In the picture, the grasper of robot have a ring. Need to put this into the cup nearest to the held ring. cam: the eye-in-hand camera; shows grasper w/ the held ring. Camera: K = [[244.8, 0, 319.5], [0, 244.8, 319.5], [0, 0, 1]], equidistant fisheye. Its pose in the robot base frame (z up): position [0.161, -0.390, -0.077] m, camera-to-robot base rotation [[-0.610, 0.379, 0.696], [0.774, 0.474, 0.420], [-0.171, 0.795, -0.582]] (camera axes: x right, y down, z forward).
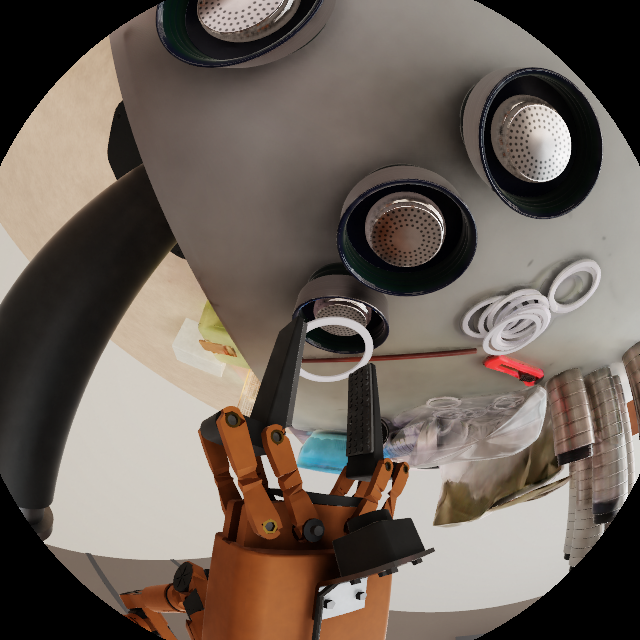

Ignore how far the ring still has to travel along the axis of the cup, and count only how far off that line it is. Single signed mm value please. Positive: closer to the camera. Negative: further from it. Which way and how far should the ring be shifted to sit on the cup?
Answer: 4.2
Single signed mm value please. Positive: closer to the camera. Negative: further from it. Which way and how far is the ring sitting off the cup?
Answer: -4.2
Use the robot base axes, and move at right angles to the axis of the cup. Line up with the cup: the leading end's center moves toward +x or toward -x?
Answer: -x
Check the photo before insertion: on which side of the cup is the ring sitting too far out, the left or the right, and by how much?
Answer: The left, 4.2 mm
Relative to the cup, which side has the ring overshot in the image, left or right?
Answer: Left
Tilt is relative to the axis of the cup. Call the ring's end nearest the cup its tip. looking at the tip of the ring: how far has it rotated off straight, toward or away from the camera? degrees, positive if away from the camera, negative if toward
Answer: +19°
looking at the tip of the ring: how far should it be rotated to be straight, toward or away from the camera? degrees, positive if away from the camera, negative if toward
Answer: -19°
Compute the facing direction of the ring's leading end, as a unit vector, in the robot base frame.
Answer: [0.39, 0.00, -0.92]
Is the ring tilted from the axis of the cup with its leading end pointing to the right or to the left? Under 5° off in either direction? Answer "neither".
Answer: Left
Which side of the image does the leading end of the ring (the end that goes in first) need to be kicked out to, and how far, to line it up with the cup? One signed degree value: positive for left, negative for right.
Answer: -13°
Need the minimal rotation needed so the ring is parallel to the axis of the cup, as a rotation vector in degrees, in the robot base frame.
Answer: [0, 23, 0]
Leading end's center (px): (329,352)
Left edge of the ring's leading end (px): (285,351)
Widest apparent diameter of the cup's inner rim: 93 px
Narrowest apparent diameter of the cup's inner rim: 53 px
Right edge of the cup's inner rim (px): (385,337)
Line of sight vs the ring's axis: 44°
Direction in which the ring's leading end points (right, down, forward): [-0.08, -0.59, 0.81]
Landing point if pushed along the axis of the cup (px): (333,332)
